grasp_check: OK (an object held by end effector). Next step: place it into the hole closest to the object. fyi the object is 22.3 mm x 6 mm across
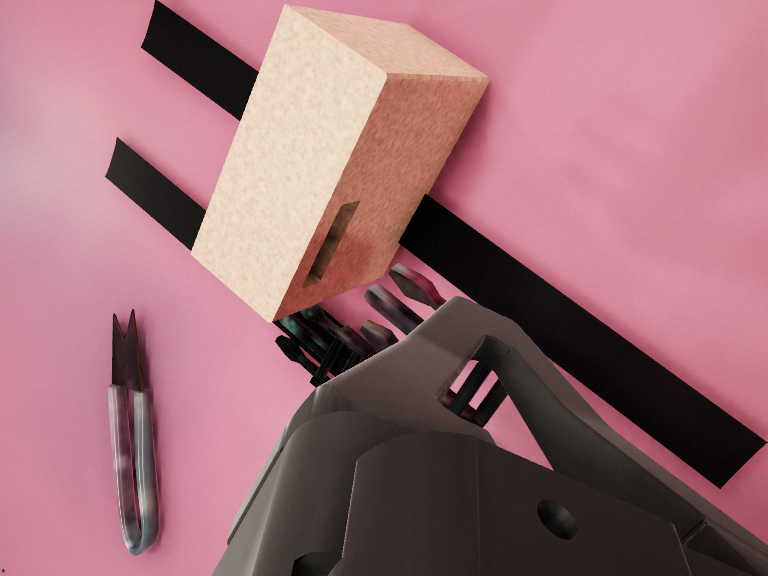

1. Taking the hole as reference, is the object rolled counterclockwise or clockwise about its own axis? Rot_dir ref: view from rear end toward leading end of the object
Counterclockwise
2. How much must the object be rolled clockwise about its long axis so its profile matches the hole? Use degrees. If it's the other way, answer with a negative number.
7
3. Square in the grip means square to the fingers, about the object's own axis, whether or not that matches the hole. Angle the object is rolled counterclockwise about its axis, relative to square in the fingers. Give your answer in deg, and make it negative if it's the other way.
7
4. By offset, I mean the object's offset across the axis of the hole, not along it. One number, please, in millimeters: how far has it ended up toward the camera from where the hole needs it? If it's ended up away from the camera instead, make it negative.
+11 mm
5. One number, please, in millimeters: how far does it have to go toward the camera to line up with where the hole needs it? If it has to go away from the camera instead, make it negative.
-11 mm
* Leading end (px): (369, 290)
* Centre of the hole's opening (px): (330, 245)
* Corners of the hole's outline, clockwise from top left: (341, 204), (360, 200), (320, 282), (300, 289)
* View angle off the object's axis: 73 degrees
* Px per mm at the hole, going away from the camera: 1.7
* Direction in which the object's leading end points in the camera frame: [-0.75, -0.60, 0.28]
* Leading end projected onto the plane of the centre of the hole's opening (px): (308, 240)
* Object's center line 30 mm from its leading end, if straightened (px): (480, 380)
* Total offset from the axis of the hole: 11 mm
